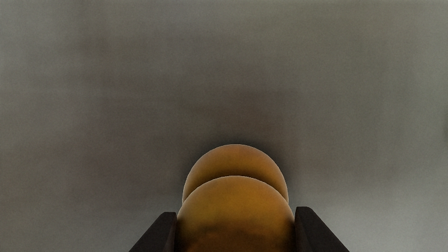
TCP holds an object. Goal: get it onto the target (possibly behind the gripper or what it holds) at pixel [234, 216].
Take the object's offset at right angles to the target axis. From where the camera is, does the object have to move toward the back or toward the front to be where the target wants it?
back
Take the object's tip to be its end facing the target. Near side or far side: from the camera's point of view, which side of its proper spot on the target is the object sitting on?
Near side
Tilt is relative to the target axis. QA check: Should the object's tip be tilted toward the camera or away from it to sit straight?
The tip should be tilted 8° away from the camera.
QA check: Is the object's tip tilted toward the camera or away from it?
The tip is tilted 8° toward the camera.
